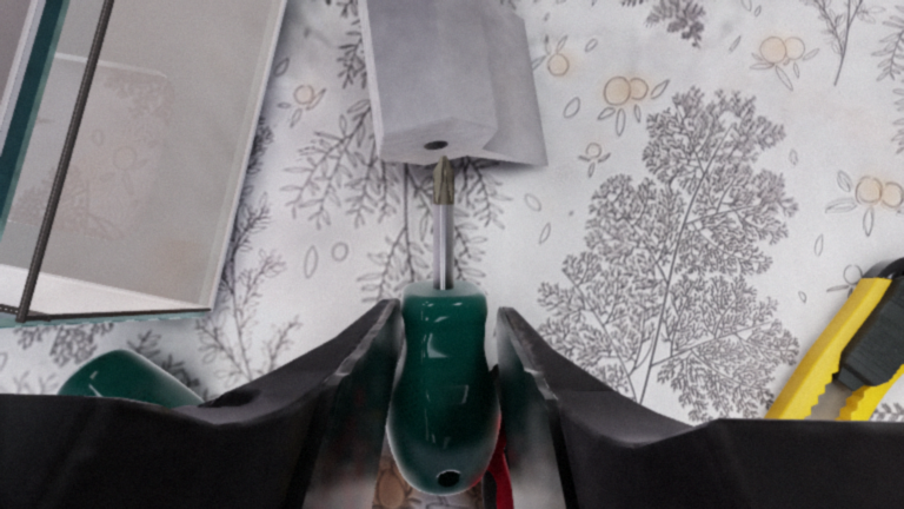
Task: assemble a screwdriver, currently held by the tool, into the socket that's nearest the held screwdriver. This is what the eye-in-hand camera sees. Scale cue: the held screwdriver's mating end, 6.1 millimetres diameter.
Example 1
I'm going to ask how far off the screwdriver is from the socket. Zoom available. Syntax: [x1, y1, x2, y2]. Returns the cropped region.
[340, 80, 520, 260]
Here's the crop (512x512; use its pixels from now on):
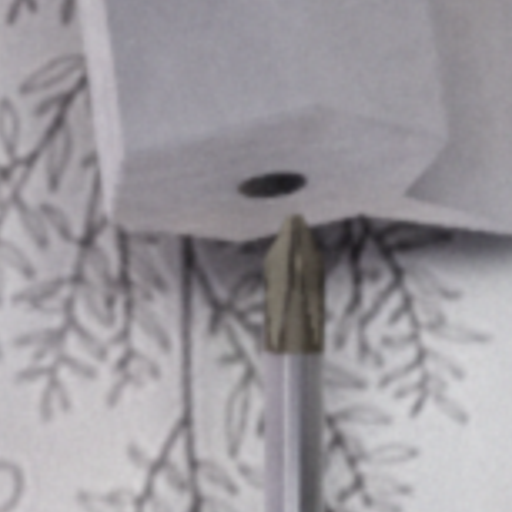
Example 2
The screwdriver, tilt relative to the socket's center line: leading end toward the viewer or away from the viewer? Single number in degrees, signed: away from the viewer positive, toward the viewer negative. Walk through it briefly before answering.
If it were straight, the screwdriver would be seen about 72° from end-on
It's seen about 88° from end-on
Its rear end leans 88 - 72 = 16° away from the viewer, so its leading end points toward the viewer
Answer: -16
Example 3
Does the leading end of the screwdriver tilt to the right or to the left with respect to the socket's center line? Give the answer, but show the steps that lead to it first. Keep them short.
Leading end at (294, 215)
20 mm back along its center line: (293, 418)
If it were straight, that would be at (323, 415)
The difference has a component of 30.0 px to the left
At about 10.17 px/mm, that's 30.0 / 10.17 = 2.9 mm
Its rear end leans asin(2.9 / 20) = 8° that way, so its leading end points to the right
Answer: Right
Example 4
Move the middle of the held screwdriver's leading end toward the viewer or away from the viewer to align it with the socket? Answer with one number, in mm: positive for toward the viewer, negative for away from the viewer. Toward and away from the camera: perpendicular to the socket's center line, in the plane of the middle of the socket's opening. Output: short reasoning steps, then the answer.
Leading end at (294, 215), socket at (272, 185)
Gap along the axis ≈ 4.4 mm
Pushed straight in, it lands at (288, 171)
Its miss has a component of 11.3 px toward the viewer
Scale that way ≈ 3.45 px/mm
Offset = 11.3 / 3.45 = 3.3 mm
Answer: -3.3
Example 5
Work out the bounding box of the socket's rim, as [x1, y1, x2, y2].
[237, 172, 307, 197]
